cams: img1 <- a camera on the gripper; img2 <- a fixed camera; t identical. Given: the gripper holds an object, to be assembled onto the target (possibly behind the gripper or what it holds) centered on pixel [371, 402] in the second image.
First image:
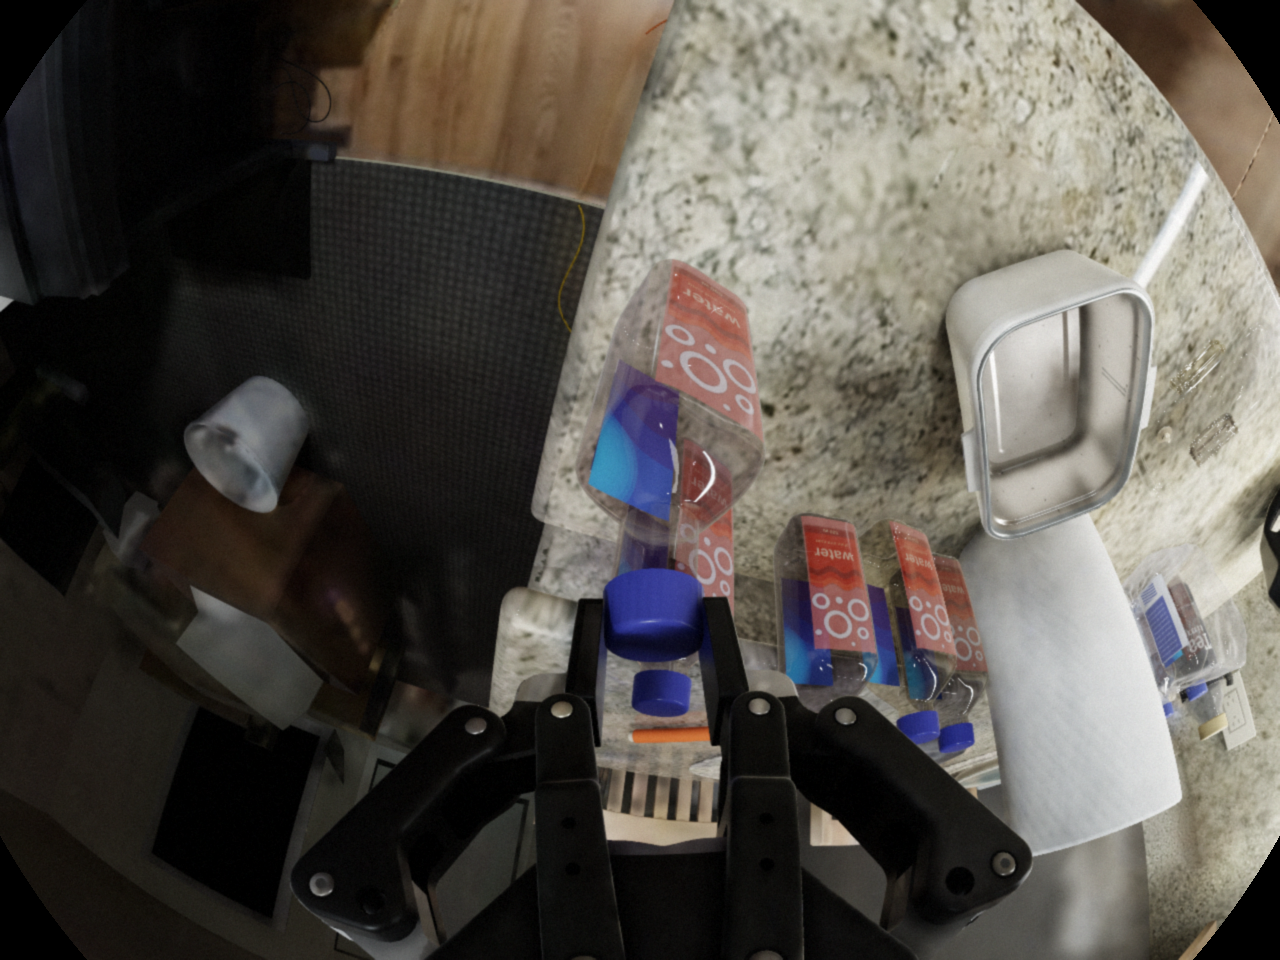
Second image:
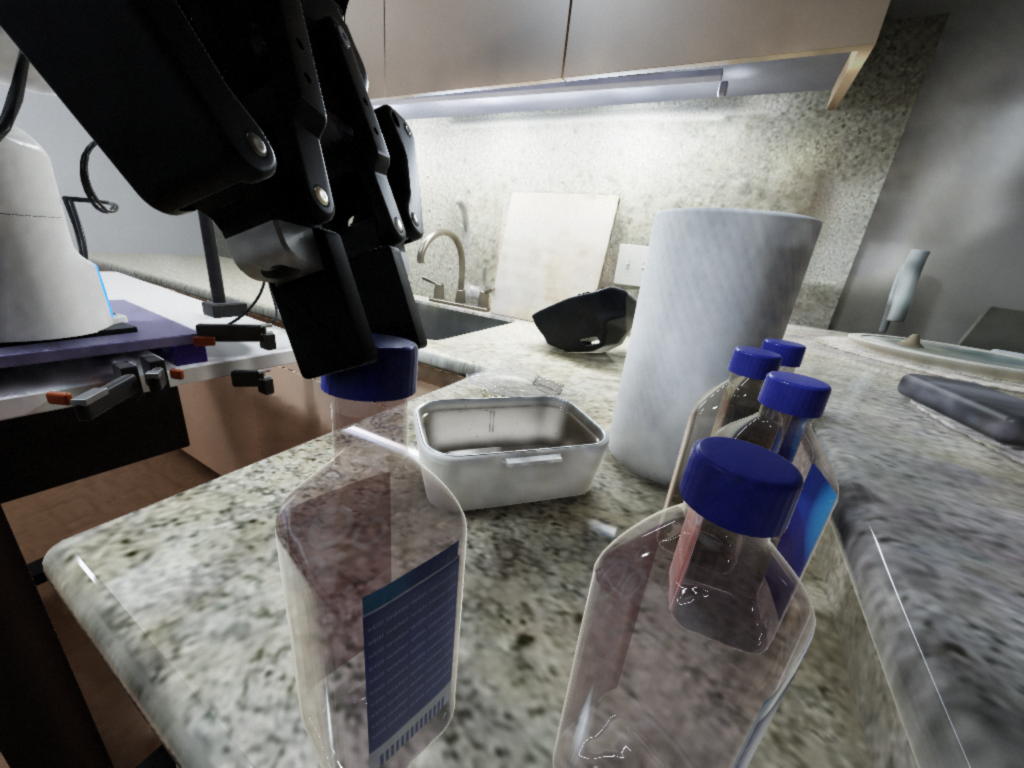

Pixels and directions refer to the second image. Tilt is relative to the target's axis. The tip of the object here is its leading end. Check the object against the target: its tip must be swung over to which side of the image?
Right
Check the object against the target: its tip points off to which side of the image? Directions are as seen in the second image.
Left
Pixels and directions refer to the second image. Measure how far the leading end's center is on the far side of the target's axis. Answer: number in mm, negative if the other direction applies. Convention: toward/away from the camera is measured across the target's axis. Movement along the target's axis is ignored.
0
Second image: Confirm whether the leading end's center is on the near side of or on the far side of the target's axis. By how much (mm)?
0 mm
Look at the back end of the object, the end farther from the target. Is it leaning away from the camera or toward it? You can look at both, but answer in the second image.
Away
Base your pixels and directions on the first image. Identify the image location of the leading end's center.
[653, 595]
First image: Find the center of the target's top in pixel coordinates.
[656, 579]
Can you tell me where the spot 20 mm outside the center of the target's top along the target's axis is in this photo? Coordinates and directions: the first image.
[650, 636]
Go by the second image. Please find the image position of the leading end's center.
[370, 387]
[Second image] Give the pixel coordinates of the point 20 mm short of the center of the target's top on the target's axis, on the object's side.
[369, 347]
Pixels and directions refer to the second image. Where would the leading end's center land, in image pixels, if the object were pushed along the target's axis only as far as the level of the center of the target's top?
[370, 402]
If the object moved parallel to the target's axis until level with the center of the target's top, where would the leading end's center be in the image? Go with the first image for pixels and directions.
[655, 579]
